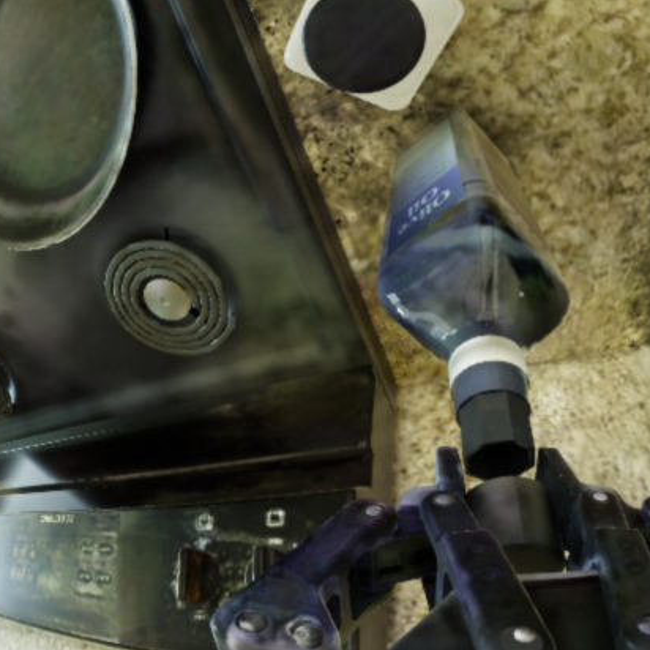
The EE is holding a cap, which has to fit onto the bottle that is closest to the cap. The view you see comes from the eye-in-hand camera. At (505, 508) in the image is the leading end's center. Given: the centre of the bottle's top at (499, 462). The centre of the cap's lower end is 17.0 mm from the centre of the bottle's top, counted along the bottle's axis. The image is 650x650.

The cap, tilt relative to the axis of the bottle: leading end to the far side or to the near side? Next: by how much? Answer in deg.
Far side, 11°
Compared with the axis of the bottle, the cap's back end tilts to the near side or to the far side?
Near side
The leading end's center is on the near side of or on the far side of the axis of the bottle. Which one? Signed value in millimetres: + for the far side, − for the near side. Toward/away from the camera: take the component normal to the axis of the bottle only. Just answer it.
2.4
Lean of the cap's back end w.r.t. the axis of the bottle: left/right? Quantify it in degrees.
Right, 1°
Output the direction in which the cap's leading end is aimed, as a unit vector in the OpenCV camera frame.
[0.03, -0.61, 0.79]
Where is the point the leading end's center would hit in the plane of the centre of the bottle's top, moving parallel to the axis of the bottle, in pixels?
(500, 466)
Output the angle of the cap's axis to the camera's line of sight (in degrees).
52°
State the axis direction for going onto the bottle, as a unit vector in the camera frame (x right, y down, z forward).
[0.01, -0.75, 0.66]
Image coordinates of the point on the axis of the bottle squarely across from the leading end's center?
(504, 505)
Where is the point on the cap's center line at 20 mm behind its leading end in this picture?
(512, 558)
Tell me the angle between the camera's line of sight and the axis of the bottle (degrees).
57°
